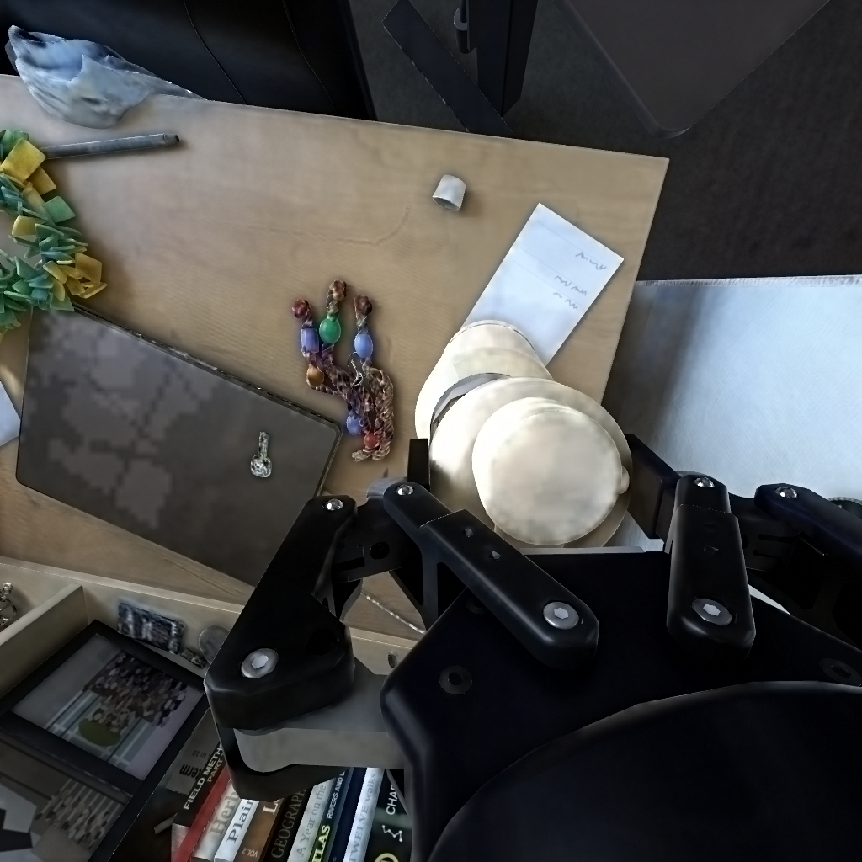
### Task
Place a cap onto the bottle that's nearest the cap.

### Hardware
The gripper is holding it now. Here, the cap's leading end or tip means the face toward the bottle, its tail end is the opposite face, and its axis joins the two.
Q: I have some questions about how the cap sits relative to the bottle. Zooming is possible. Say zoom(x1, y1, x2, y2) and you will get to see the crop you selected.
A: zoom(360, 150, 740, 530)
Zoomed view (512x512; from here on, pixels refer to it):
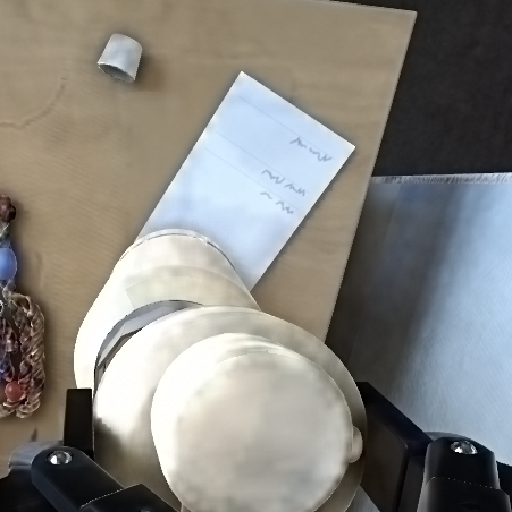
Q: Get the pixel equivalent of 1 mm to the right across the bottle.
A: 2.6
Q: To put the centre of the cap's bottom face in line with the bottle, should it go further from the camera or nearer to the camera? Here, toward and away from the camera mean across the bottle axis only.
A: further
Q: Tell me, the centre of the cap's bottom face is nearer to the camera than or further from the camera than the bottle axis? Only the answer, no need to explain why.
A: nearer
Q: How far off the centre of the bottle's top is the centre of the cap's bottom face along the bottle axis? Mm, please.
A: 53.3 mm
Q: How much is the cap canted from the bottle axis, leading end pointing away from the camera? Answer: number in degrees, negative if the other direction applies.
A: 5
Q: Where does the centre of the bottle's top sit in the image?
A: (172, 399)
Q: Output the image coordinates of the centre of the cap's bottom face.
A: (212, 424)
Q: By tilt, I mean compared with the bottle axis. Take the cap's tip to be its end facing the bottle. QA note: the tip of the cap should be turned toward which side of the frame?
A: Right
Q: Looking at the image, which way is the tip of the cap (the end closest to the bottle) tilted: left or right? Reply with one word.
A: left
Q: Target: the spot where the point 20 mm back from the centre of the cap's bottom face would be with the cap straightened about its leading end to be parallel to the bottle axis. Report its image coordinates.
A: (217, 454)
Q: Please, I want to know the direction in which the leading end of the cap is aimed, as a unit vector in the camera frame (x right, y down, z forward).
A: [0.01, -0.22, 0.98]
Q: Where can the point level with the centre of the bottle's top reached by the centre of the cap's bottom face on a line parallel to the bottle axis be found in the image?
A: (202, 370)
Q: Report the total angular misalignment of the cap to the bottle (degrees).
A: 9
